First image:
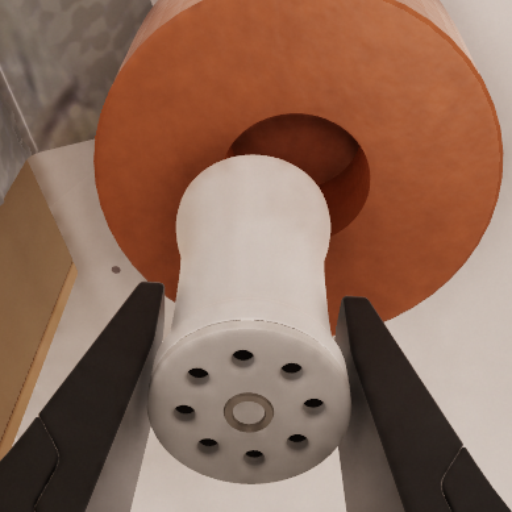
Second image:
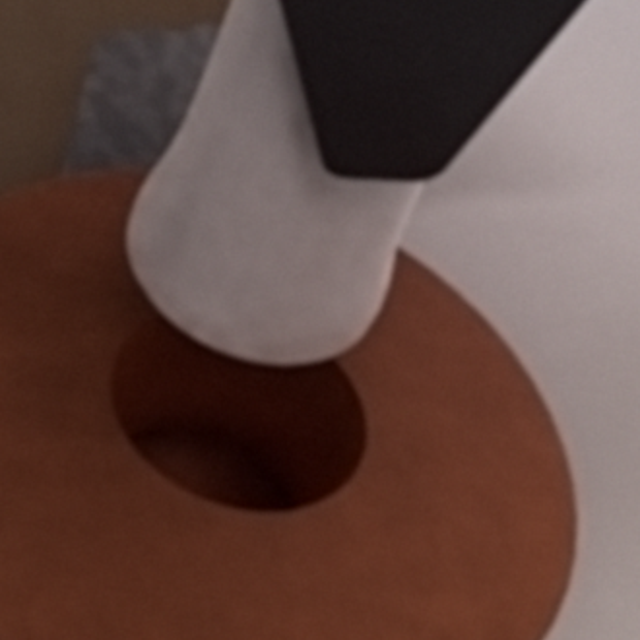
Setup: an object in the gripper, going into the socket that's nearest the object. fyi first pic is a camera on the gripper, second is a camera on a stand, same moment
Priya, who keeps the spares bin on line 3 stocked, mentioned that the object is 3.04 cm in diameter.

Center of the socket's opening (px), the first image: (294, 181)
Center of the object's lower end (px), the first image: (253, 219)
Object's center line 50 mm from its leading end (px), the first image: (249, 386)
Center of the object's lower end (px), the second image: (250, 270)
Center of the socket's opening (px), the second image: (241, 401)
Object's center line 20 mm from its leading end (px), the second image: (308, 141)
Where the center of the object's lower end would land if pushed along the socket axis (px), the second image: (220, 348)
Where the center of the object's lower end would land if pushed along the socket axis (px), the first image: (255, 186)
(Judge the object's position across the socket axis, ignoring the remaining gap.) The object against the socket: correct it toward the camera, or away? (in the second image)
toward the camera
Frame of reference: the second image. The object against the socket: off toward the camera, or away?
away
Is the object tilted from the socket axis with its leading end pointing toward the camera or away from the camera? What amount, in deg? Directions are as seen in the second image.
Away, 1°
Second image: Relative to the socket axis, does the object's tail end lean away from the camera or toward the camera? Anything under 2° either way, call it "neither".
neither
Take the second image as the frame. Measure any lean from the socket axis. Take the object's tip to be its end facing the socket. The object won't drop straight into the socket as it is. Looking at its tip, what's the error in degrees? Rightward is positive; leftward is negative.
-2°
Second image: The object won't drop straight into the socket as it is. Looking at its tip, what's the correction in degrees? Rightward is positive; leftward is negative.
+2°
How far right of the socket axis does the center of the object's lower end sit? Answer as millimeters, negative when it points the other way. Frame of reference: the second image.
-4.8
